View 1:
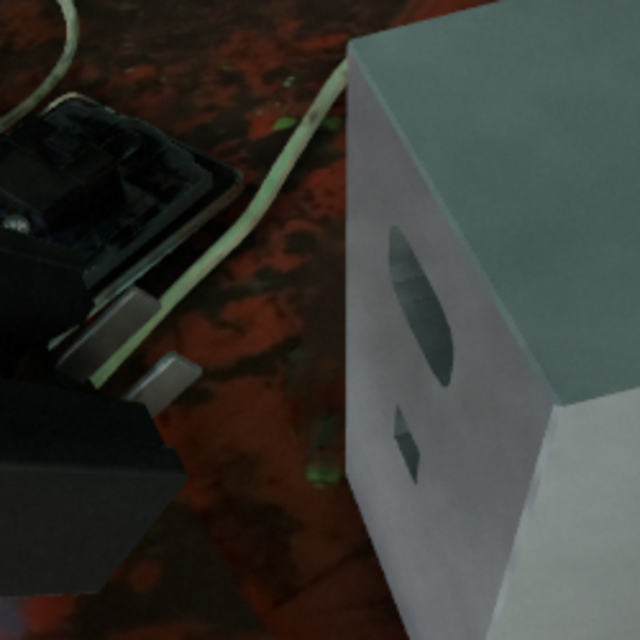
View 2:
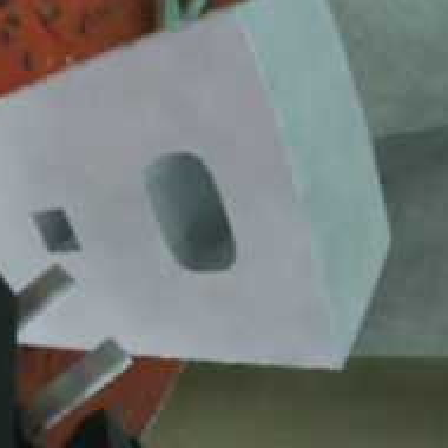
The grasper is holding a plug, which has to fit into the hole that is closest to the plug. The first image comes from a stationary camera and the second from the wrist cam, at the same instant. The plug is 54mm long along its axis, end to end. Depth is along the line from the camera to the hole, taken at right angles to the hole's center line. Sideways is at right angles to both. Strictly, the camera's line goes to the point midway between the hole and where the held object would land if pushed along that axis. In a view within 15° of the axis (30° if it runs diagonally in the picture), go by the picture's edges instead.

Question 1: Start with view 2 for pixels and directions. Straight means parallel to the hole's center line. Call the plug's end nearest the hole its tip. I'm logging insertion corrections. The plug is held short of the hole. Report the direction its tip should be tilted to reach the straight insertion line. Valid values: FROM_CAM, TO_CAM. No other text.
FROM_CAM
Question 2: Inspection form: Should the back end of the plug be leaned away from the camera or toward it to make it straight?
The back end should be leaned 32° toward the camera.
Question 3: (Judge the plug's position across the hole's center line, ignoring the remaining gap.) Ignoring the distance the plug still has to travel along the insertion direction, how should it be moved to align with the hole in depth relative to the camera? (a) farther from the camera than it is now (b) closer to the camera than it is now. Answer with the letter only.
a
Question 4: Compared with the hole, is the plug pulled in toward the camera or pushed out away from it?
Pulled in
